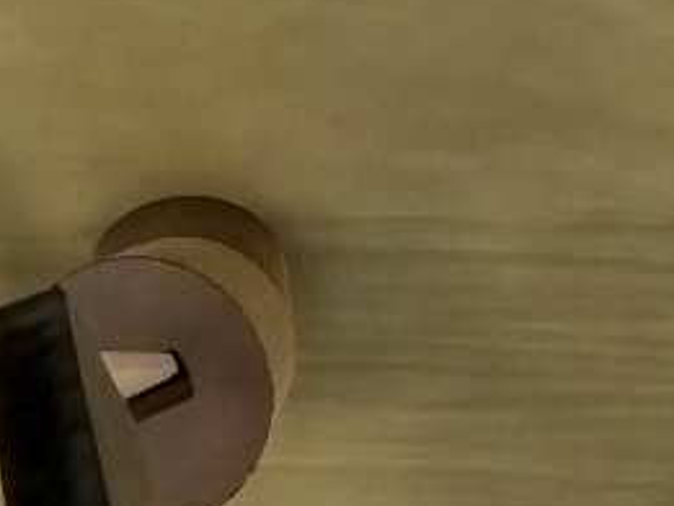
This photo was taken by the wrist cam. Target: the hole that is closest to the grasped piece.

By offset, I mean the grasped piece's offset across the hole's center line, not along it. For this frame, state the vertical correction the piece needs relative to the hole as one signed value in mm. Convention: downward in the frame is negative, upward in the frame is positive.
-2.6 mm
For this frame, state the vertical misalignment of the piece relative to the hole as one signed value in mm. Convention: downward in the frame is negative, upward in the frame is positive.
+2.6 mm
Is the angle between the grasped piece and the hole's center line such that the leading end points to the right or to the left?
Right
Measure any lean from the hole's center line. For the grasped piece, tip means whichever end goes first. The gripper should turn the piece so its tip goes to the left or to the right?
So the tip goes to the left.
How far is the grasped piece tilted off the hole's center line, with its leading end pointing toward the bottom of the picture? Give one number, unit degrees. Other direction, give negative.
9
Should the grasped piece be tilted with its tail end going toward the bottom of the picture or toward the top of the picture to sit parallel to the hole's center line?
Down
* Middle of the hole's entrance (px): (136, 393)
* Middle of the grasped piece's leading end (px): (141, 379)
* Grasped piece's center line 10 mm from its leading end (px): (124, 379)
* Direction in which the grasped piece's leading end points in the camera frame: [0.24, 0.25, 0.94]
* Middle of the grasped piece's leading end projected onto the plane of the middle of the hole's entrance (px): (146, 375)
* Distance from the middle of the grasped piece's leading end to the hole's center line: 3.0 mm
